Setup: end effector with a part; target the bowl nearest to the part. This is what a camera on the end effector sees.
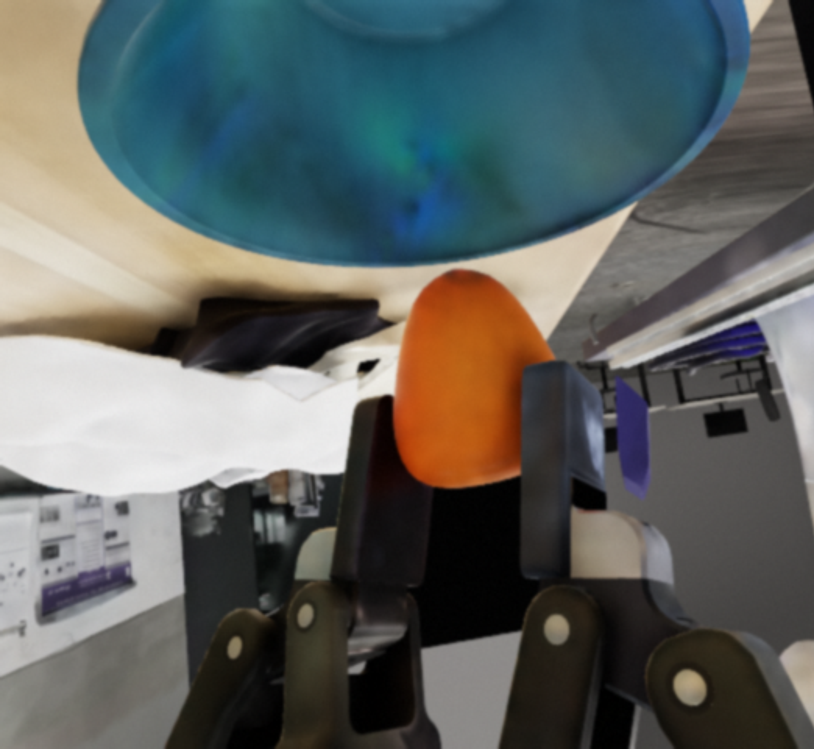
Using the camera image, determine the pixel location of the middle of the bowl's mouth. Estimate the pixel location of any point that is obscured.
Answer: [438, 165]

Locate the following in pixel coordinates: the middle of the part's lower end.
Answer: [455, 268]

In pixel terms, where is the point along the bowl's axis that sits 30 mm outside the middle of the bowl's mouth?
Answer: [458, 305]

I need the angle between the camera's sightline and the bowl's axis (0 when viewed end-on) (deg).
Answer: 61

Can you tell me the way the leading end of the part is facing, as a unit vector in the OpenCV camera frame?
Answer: [-0.17, -0.98, 0.07]

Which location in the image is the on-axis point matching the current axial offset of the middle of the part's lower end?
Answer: [451, 256]

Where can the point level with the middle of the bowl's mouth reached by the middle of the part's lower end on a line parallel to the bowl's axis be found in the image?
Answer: [443, 183]

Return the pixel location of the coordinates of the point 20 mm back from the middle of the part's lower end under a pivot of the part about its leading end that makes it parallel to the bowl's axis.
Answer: [468, 359]

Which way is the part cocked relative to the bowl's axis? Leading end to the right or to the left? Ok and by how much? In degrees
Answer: 1 deg left

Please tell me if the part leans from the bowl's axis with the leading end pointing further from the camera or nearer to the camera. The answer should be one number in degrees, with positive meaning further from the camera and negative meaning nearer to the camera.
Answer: -4

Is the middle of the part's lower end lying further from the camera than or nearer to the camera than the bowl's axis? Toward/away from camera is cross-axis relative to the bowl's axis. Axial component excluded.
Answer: further

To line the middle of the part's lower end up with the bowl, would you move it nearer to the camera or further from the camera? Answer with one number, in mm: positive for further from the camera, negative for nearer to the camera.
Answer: -8.2

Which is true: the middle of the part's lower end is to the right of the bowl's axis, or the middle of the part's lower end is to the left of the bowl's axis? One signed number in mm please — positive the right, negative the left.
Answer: 0.5

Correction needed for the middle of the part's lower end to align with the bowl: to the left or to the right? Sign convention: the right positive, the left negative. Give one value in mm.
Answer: -0.5
